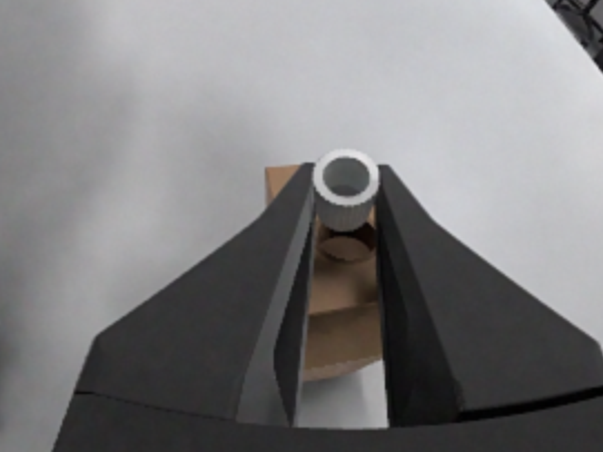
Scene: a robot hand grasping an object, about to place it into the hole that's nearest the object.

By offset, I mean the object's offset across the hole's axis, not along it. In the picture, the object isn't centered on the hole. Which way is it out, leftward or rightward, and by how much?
Leftward, 2.2 mm
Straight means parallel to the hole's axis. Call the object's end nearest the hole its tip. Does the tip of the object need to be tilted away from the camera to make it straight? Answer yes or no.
no
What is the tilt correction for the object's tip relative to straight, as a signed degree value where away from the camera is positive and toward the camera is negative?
-17°
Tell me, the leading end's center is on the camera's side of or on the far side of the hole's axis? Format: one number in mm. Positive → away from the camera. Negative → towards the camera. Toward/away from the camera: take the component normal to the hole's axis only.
0.3
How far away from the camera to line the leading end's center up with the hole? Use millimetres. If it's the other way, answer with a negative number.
-0.3
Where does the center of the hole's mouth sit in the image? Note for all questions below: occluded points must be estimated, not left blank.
(347, 236)
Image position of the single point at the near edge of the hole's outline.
(344, 259)
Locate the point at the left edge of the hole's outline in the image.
(316, 232)
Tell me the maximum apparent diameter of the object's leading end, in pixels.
56
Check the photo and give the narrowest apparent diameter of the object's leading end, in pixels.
48
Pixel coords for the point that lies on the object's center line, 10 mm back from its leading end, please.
(344, 189)
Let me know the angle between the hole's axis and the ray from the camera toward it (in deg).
42
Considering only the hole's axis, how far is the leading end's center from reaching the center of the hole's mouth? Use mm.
10.4 mm
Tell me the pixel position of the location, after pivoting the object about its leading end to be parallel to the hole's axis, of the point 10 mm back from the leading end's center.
(346, 180)
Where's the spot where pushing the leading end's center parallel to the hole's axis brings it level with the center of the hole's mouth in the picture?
(339, 234)
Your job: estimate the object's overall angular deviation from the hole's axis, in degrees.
17
